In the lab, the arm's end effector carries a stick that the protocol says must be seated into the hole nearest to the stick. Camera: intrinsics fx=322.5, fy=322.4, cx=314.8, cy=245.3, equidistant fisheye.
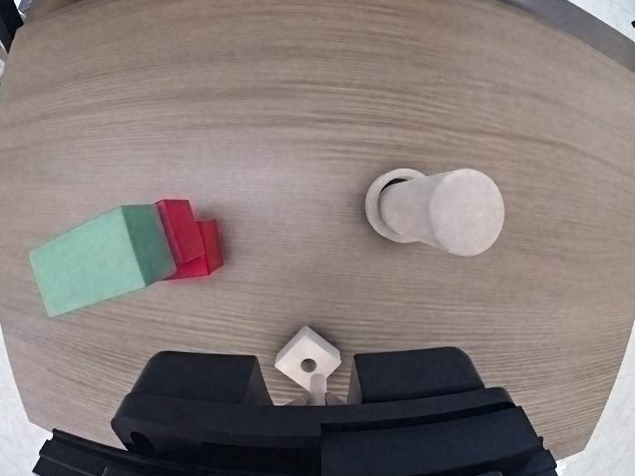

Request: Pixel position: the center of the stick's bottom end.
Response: (318, 380)

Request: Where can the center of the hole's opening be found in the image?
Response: (308, 365)

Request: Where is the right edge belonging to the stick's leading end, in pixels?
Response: (326, 380)

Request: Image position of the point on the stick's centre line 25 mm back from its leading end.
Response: (317, 401)

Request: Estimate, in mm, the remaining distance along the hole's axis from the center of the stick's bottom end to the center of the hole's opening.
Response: 17 mm

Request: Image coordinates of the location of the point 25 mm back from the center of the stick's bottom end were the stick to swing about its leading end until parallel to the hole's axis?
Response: (318, 406)

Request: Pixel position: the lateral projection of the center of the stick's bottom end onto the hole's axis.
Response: (308, 379)

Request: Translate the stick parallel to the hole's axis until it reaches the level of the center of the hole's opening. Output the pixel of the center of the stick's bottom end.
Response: (317, 366)

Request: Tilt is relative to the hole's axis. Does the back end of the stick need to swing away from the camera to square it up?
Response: Yes

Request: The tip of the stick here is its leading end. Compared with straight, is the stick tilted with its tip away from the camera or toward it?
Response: It's tilted with its tip away from the camera.

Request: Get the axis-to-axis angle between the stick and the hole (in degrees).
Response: 6.5 degrees
